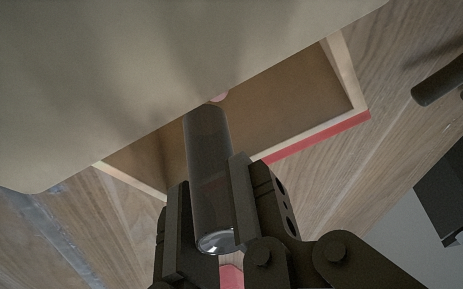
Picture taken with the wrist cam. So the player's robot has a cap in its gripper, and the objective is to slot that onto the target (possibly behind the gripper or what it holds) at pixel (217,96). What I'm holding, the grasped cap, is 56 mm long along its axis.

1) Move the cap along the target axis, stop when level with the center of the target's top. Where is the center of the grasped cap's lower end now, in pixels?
(199, 96)
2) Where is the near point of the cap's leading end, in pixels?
(200, 104)
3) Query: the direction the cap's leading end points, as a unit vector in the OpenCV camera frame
[-0.16, -0.74, 0.66]
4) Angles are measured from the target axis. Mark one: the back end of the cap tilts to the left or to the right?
left
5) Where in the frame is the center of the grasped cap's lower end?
(204, 120)
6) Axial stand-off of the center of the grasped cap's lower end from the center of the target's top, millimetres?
13.7 mm
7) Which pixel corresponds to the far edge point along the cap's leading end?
(208, 135)
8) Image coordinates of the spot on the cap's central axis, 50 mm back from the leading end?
(221, 225)
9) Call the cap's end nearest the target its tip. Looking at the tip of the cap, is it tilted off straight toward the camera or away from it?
Away
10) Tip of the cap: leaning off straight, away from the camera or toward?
Away
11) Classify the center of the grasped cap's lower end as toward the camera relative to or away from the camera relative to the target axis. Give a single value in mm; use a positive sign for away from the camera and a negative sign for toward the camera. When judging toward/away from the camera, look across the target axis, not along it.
-2.1
